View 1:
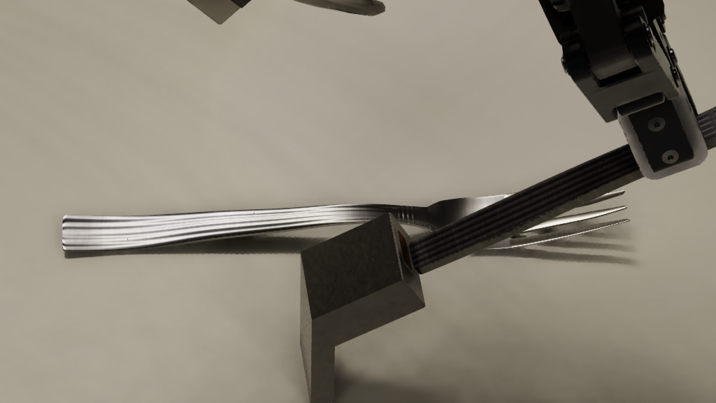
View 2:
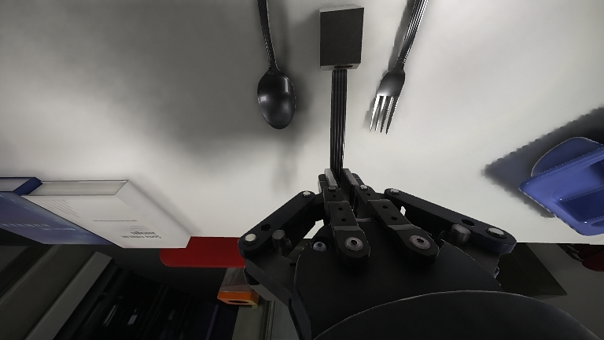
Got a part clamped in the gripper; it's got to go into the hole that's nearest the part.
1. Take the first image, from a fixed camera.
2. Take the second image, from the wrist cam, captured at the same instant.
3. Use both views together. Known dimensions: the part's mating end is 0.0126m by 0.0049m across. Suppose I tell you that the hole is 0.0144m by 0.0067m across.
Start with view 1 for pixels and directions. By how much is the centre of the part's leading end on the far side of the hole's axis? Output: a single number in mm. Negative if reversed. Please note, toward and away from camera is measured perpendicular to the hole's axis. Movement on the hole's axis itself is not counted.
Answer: +0.4
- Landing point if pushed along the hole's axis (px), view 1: (410, 261)
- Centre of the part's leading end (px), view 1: (413, 259)
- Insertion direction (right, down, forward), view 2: [-0.03, -0.96, -0.29]
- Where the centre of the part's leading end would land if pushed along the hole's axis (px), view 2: (339, 68)
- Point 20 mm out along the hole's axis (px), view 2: (342, 94)
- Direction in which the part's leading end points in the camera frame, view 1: [-0.88, 0.40, 0.26]
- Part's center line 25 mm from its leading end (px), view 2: (338, 103)
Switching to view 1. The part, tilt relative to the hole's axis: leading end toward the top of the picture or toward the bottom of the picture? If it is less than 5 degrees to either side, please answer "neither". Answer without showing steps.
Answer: neither
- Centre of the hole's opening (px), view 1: (404, 250)
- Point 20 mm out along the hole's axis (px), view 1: (459, 225)
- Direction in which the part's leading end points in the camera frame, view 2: [-0.02, -0.96, -0.29]
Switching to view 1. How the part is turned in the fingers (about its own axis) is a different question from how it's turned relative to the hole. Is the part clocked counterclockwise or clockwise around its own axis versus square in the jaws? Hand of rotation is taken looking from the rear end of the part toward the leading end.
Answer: Counterclockwise
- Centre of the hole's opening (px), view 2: (343, 66)
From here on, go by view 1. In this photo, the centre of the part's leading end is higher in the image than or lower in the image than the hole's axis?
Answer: Lower
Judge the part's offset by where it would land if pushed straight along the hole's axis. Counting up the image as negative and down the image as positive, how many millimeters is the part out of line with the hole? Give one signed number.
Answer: +4.0 mm
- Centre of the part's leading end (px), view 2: (339, 69)
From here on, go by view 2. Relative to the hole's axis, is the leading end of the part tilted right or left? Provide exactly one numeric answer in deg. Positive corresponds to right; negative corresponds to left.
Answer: 0
